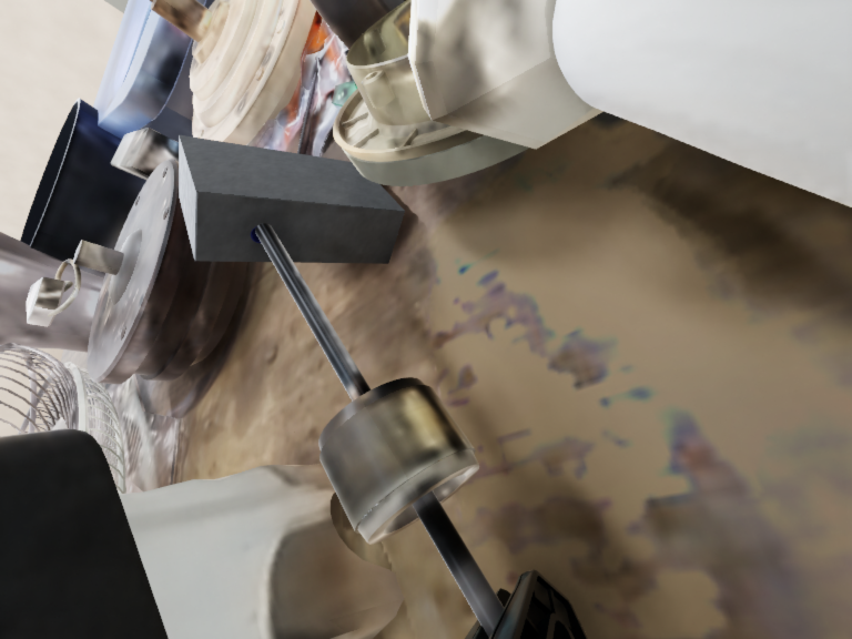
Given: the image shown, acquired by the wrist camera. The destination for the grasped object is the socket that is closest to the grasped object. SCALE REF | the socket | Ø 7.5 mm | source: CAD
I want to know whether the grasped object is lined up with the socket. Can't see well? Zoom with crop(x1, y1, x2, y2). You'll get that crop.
crop(190, 160, 320, 290)
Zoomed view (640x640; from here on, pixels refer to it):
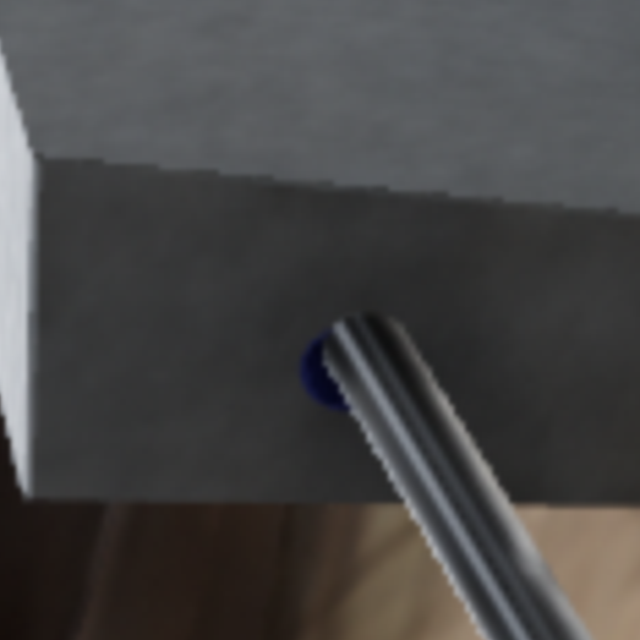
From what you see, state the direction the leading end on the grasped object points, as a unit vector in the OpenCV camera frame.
[-0.54, -0.71, 0.46]
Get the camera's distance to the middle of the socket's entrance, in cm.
19.5 cm
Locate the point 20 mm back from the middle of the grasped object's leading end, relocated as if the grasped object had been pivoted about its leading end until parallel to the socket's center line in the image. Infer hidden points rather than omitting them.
(422, 470)
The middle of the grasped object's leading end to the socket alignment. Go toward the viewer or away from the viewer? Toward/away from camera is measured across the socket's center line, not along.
away
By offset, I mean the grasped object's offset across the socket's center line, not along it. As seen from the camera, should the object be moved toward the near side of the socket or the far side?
far
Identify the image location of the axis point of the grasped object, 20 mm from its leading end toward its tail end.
(455, 499)
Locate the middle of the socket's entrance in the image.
(350, 368)
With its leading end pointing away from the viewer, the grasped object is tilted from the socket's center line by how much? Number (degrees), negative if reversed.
-10
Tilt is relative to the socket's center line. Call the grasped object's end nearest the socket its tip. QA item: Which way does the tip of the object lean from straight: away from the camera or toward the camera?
The tip leans 10° toward the camera.
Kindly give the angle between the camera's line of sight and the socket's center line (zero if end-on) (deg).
32
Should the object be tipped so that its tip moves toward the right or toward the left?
Its tip should move toward the right.
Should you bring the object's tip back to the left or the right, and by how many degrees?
The right, 4°
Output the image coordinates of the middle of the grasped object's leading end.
(360, 338)
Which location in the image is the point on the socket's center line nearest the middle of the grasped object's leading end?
(372, 416)
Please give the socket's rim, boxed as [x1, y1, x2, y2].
[303, 329, 396, 407]
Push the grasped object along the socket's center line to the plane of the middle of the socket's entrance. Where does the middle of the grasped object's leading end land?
(338, 291)
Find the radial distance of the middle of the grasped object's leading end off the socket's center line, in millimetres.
7
